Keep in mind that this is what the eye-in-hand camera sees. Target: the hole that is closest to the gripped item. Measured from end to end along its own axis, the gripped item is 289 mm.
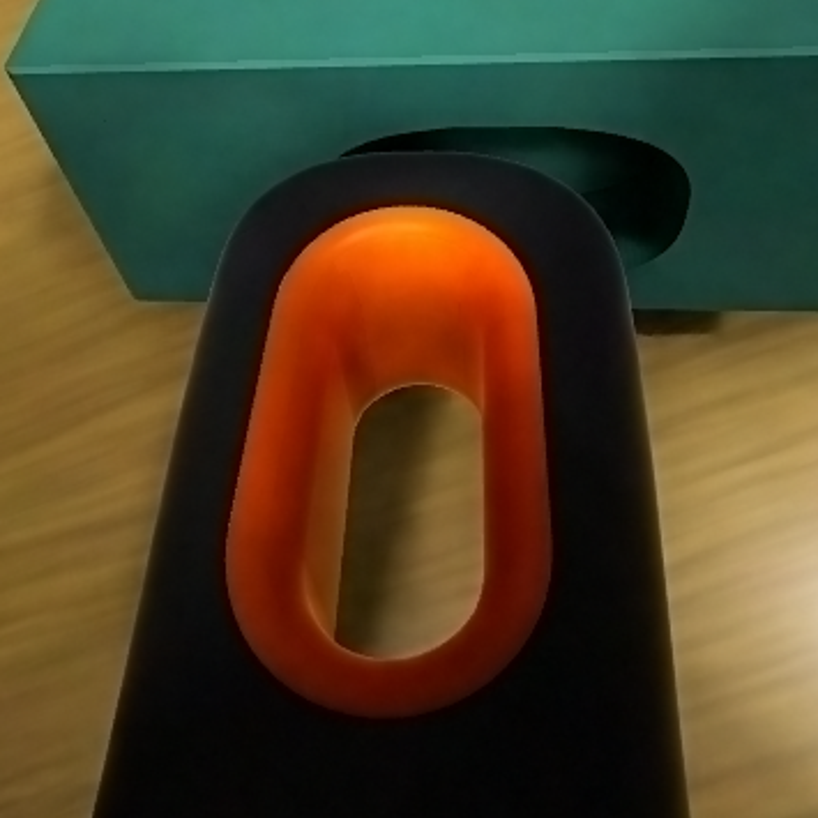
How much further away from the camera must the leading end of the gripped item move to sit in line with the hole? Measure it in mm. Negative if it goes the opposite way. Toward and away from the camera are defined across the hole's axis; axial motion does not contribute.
4.7
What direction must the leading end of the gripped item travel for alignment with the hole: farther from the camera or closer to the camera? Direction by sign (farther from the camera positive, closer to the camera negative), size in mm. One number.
4.7
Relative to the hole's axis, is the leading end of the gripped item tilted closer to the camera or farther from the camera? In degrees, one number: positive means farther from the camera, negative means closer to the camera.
0
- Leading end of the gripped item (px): (424, 195)
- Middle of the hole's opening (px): (499, 210)
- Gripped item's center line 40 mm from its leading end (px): (400, 644)
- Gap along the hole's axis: 1.8 mm
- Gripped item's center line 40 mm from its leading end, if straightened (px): (402, 645)
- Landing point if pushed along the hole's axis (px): (425, 180)
